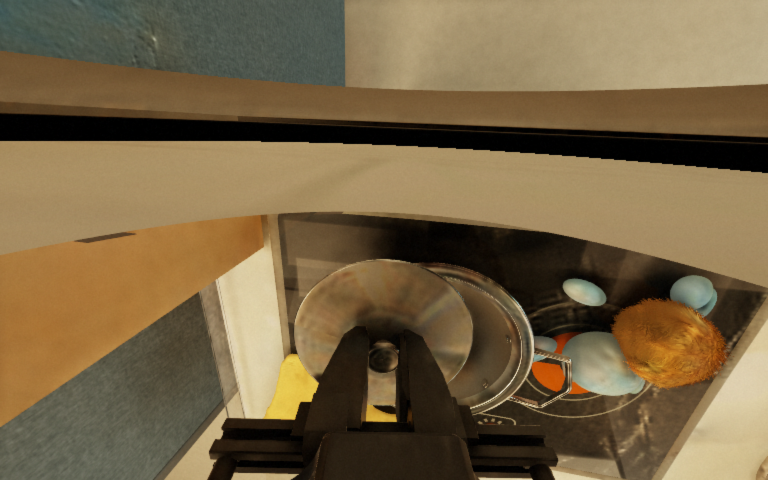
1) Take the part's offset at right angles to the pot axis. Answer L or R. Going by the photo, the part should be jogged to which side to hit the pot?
R
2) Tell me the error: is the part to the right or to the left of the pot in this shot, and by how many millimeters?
To the left, 23.9 millimeters
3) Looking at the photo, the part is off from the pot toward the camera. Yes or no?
Yes
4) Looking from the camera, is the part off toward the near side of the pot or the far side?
Near side
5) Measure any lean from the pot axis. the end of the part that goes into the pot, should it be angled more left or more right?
right
